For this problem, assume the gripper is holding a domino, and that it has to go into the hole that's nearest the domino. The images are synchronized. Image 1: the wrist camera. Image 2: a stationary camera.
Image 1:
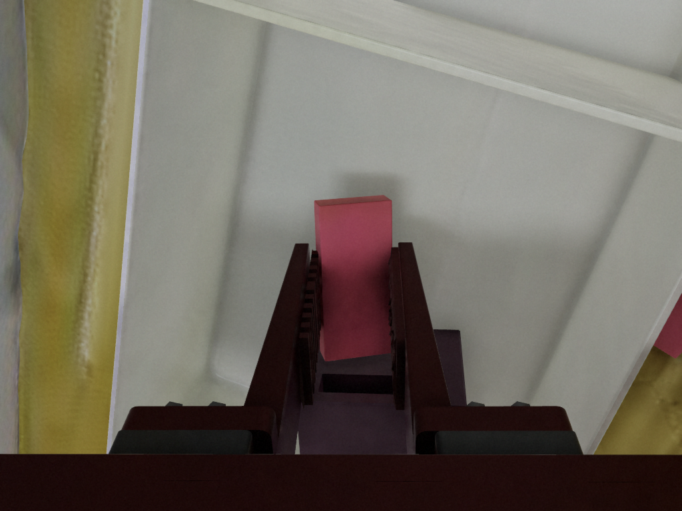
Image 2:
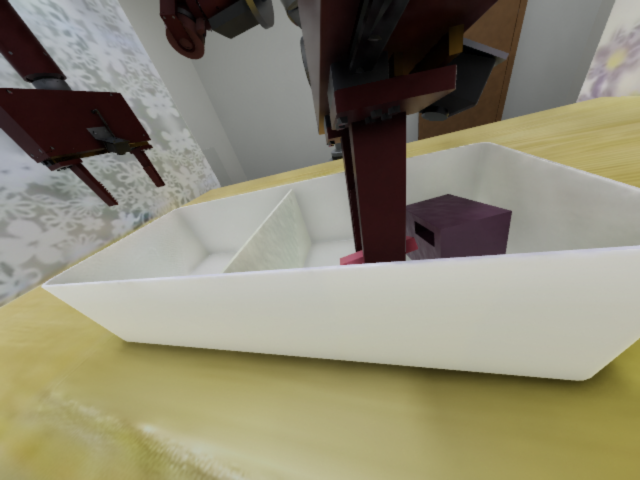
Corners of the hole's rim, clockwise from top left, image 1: [322, 373], [395, 375], [394, 394], [317, 392]
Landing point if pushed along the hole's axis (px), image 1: [357, 377]
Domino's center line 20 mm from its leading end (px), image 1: [354, 287]
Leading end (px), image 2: [409, 241]
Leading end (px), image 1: [356, 352]
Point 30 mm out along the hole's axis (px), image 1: [353, 292]
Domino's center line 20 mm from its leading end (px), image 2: [378, 252]
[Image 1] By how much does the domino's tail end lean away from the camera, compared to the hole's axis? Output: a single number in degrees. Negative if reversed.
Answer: +7.1
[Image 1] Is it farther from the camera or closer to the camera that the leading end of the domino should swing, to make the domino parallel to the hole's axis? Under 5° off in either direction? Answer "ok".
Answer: Farther
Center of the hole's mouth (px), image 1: [357, 383]
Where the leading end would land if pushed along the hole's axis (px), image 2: [424, 237]
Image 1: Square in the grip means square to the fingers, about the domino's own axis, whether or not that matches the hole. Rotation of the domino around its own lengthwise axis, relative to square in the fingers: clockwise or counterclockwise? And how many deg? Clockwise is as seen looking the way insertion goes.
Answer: 15.6° counterclockwise
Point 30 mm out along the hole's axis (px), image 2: [375, 245]
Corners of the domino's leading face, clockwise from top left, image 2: [402, 234], [414, 237], [418, 249], [406, 244]
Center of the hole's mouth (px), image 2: [423, 233]
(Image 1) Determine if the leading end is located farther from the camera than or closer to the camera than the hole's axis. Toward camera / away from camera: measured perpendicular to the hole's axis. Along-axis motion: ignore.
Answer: Farther
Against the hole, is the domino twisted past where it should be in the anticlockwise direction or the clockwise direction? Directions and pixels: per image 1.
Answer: anticlockwise
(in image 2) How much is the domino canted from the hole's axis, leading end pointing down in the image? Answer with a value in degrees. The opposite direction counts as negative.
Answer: -6.2
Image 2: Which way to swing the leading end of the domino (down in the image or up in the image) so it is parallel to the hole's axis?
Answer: Down
